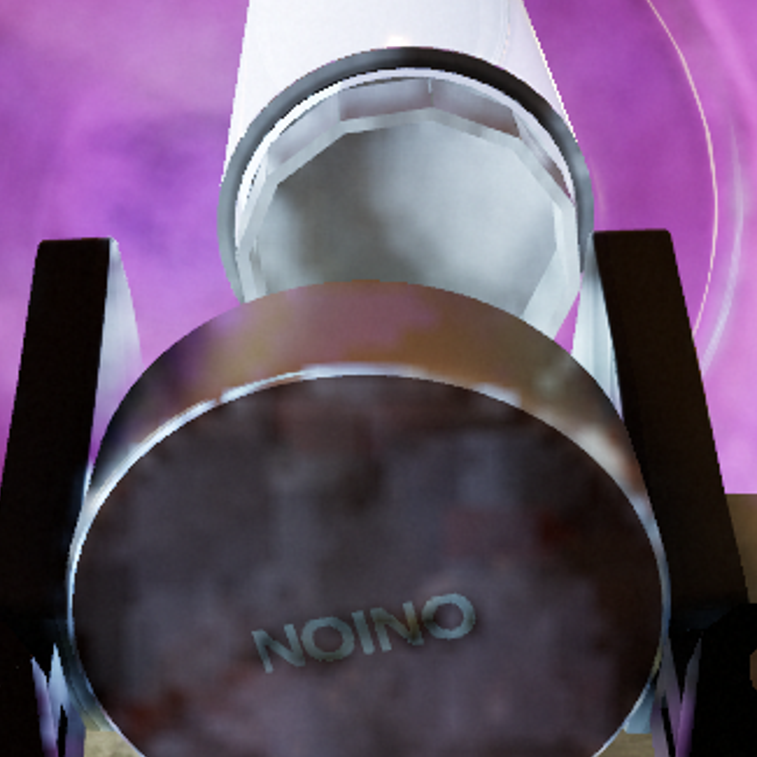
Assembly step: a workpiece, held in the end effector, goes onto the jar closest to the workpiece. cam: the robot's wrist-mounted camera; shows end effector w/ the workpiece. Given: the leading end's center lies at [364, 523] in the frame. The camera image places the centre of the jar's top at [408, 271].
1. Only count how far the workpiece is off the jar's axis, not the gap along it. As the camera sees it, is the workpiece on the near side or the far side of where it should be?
the near side
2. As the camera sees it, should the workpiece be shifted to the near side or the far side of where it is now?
the far side
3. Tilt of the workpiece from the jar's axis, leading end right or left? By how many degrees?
Right, 1 deg
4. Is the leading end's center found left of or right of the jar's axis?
Left
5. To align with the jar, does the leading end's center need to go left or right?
Right
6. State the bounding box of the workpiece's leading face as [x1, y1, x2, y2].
[90, 279, 642, 728]
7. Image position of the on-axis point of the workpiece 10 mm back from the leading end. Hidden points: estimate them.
[365, 605]
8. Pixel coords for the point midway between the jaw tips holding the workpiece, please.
[362, 287]
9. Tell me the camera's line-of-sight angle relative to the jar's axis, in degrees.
27 deg
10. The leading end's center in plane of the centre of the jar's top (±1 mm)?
No
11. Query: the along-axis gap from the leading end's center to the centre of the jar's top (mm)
48 mm
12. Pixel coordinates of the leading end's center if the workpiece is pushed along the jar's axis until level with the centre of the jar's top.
[354, 251]
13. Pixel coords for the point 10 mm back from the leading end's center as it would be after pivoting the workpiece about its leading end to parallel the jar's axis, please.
[368, 607]
